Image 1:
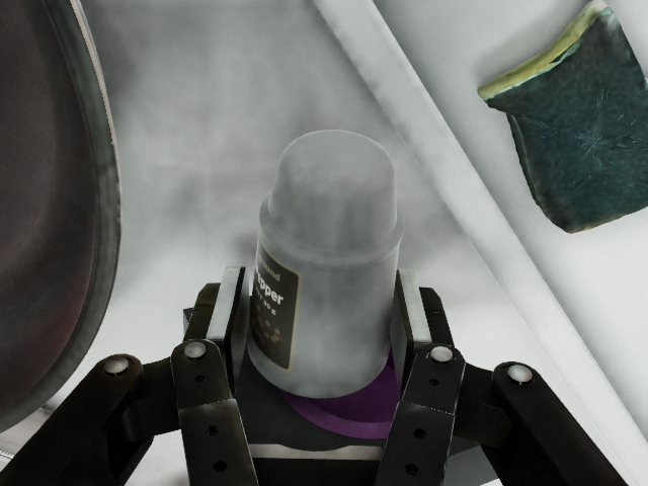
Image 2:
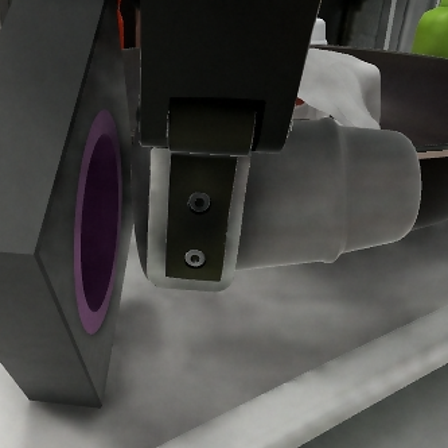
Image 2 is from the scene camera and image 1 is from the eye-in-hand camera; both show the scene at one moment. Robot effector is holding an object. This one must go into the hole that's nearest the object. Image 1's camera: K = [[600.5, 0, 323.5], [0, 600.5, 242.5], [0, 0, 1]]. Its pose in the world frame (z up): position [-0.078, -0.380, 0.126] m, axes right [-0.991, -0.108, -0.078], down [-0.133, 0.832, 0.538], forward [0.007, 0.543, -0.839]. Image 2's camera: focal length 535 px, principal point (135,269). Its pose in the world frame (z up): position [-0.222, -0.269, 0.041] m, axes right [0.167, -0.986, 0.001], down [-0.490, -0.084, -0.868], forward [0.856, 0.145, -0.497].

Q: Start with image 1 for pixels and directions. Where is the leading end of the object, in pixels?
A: (318,338)
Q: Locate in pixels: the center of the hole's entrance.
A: (360,365)
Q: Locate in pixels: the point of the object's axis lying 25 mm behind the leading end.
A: (324,283)
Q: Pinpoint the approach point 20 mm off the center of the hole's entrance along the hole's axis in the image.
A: (369,319)
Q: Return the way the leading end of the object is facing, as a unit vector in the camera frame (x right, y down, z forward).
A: [-0.08, 0.76, 0.65]
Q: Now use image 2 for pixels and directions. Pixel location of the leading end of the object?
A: (146,202)
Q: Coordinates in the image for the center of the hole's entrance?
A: (102,224)
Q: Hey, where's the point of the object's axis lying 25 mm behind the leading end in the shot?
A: (234,197)
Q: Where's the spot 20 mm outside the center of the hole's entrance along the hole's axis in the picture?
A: (176,229)
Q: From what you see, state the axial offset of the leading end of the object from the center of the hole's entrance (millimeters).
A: 10.0
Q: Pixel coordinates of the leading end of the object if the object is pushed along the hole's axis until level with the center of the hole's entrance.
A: (113,200)
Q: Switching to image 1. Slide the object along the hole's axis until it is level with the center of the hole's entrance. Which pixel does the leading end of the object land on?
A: (315,361)
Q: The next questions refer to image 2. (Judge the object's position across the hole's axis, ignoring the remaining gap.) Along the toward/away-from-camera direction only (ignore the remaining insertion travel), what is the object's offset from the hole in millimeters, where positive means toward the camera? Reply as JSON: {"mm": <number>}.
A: {"mm": -13.6}
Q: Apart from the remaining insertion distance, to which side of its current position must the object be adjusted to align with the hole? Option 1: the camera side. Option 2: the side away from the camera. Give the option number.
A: 1
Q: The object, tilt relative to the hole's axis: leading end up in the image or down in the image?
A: Down
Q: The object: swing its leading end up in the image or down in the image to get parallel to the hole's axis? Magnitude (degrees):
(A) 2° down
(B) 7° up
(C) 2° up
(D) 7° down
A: B
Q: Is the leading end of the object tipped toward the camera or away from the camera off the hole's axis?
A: Away
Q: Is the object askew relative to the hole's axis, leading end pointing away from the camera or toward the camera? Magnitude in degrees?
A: 3° away
